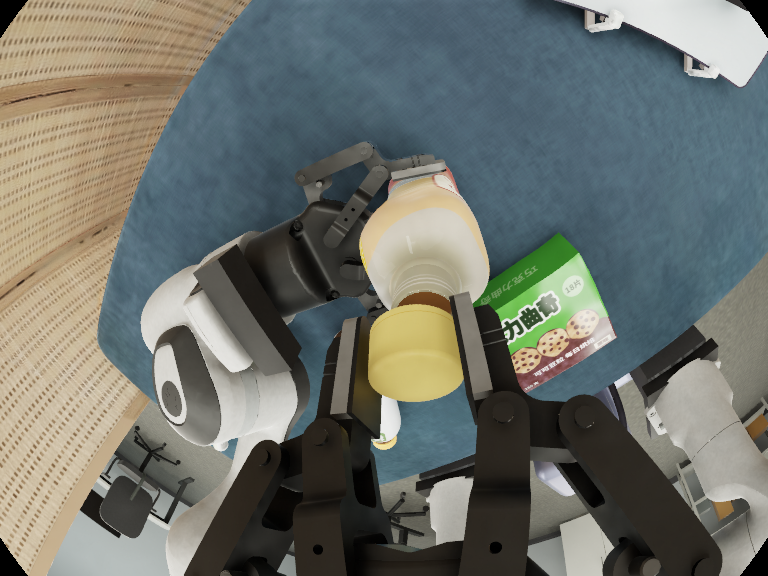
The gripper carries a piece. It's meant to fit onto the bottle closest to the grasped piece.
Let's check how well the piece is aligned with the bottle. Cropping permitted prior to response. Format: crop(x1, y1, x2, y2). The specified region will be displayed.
crop(310, 220, 500, 410)
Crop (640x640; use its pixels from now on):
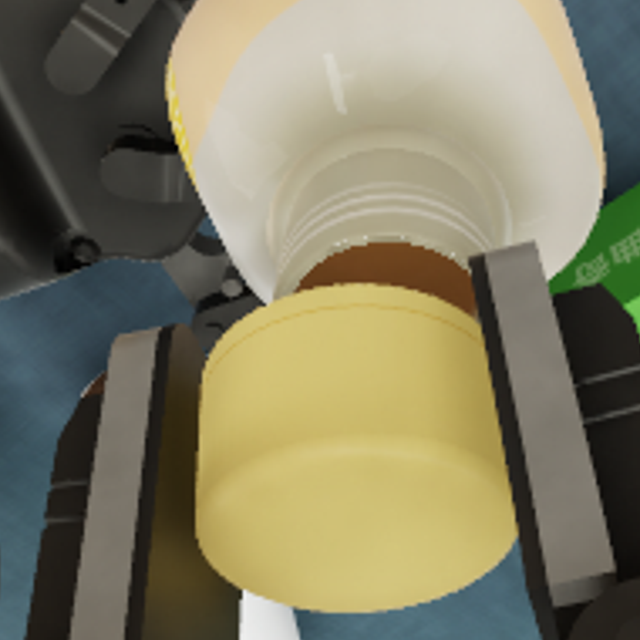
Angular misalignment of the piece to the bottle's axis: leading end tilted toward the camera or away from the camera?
Toward
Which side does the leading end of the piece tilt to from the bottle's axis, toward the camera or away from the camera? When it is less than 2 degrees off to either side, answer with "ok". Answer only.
Toward
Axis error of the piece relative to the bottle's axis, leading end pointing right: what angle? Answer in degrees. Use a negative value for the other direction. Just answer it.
-4
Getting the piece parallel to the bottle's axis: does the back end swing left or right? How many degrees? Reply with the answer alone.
Left, 4 degrees
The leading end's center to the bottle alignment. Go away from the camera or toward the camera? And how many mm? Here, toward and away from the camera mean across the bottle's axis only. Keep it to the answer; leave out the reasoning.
Toward, 1.6 mm
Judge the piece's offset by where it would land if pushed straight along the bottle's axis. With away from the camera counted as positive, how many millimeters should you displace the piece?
-1.6 mm
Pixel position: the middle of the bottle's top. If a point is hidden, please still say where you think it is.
(388, 334)
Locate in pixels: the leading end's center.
(352, 387)
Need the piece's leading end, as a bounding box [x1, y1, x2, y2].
[202, 282, 501, 472]
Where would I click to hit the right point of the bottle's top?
(508, 336)
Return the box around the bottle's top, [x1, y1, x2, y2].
[268, 229, 508, 425]
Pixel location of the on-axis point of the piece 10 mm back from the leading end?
(356, 467)
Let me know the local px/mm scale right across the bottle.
9.3
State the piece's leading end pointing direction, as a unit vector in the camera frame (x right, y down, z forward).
[0.02, -0.67, 0.74]
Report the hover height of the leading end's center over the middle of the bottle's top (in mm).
7.4 mm
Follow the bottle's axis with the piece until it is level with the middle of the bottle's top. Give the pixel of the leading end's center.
(354, 345)
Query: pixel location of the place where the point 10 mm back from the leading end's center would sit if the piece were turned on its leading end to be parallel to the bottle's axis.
(348, 452)
